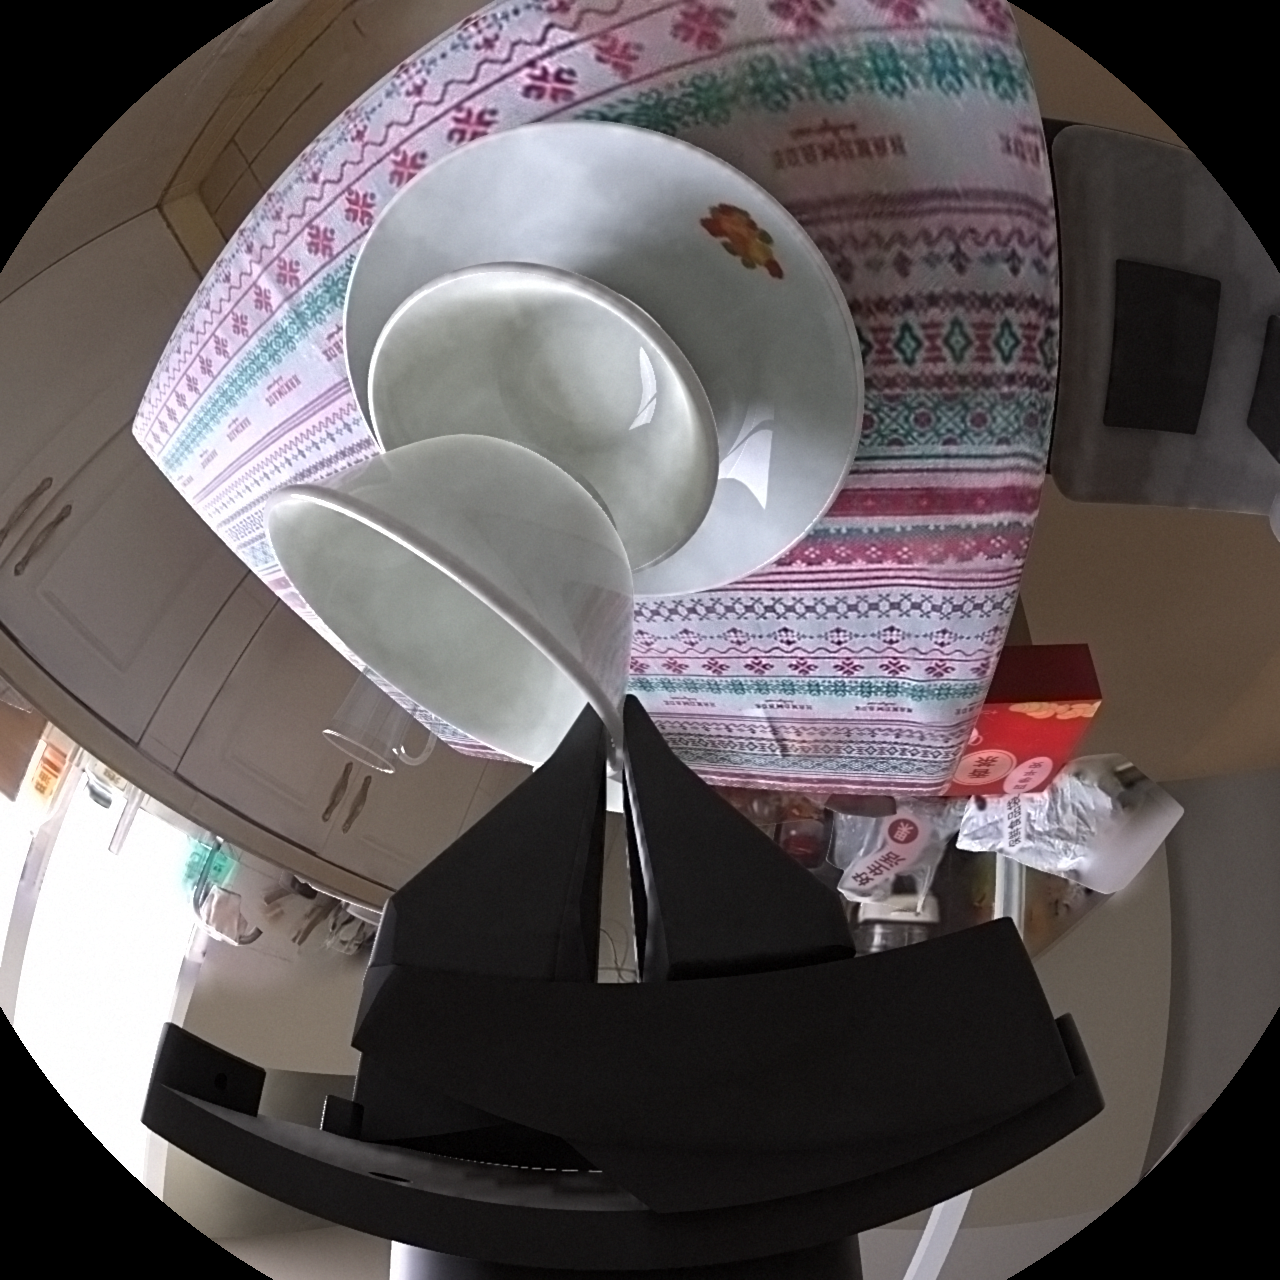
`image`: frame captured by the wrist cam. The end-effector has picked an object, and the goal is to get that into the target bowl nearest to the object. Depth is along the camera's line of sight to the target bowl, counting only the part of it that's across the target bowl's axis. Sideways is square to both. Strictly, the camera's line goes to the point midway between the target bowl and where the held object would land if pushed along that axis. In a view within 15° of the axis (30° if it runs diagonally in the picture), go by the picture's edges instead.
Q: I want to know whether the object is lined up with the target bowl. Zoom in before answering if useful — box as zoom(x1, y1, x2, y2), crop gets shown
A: zoom(40, 20, 800, 780)
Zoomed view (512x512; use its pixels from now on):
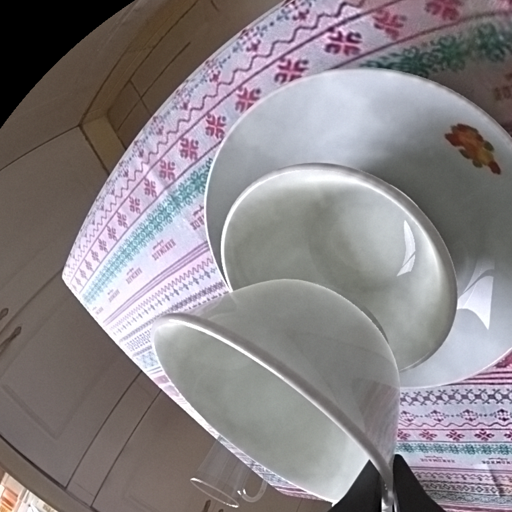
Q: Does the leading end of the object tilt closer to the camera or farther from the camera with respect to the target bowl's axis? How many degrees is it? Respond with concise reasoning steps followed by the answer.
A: Leading end at [334, 334]
50 mm back along its center line: [265, 424]
If it were straight, that would be at [282, 428]
The difference has a component of 6.6 px farther from the camera
At about 1.1 px/mm, that's 6.6 / 1.1 = 6.0 mm
Its back end leans asin(6.0 / 50) = 7° that way, so its leading end points closer to the camera
=> 7 deg closer
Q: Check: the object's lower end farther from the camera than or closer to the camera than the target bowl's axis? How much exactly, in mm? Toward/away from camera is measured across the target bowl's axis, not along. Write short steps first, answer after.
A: Leading end at [334, 334], target bowl at [324, 290]
Gap along the axis ≈ 7.1 mm
Pushed straight in, it lands at [340, 323]
Its miss has a component of 20.1 px farther from the camera
Scale that way ≈ 1.65 px/mm
Offset = 20.1 / 1.65 = 12.2 mm
=> 12.2 mm farther
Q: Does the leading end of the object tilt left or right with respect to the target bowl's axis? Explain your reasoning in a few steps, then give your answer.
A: Leading end at [334, 334]
50 mm back along its center line: [265, 424]
If it were straight, that would be at [282, 428]
The difference has a component of 16.4 px left
At about 2.75 px/mm, that's 16.4 / 2.75 = 6.0 mm
Its back end leans asin(6.0 / 50) = 7° that way, so its leading end points right
=> Right
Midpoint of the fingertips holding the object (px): [386, 467]
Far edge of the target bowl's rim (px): [289, 352]
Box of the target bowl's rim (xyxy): [225, 172, 446, 372]
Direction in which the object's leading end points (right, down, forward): [0.41, -0.77, 0.49]
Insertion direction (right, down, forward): [0.25, -0.80, 0.55]
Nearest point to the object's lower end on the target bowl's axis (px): [317, 299]
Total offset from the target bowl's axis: 18.3 mm
